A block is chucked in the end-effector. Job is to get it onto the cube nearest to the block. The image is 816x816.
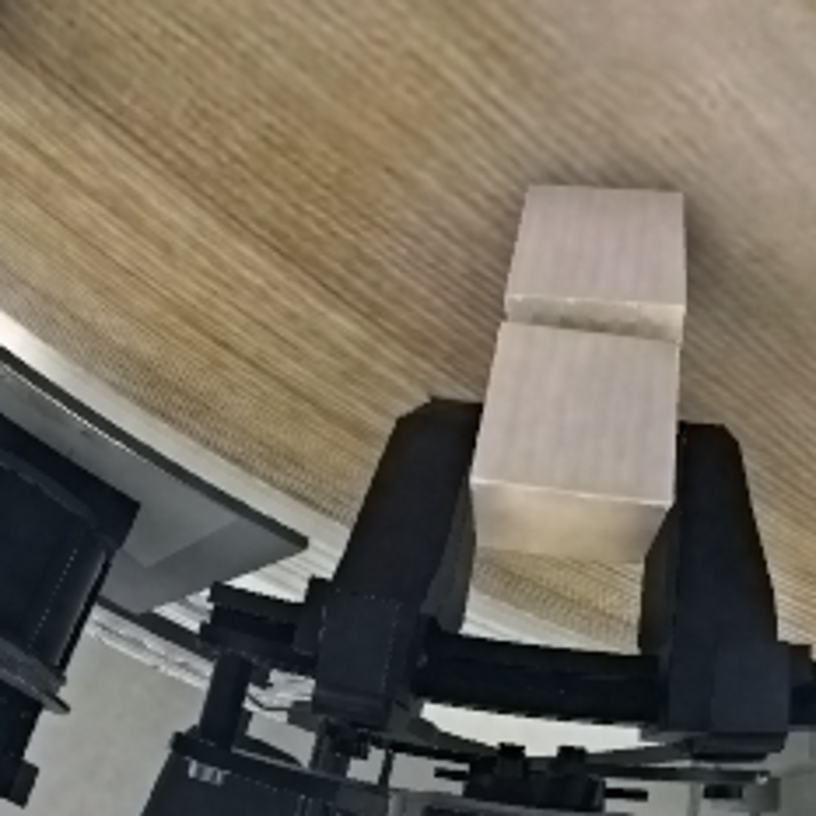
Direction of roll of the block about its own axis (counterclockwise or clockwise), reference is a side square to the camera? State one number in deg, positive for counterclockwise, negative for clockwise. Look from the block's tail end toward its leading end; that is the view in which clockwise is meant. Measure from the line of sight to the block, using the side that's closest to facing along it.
-2.0
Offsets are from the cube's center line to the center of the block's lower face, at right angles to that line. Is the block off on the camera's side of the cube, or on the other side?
the other side
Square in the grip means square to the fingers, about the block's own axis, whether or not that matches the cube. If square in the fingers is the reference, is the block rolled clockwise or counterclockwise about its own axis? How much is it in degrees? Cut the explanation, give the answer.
clockwise, 1.0°
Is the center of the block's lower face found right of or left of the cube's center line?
left
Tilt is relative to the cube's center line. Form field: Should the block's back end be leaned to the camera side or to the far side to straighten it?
The back end should be leaned 6.7° to the camera side.
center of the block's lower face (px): [582, 374]
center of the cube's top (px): [593, 359]
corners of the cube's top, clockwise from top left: [503, 294], [687, 306], [671, 414], [513, 403]
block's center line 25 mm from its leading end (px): [567, 505]
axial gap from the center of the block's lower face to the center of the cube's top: 1.8 mm
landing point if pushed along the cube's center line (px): [583, 366]
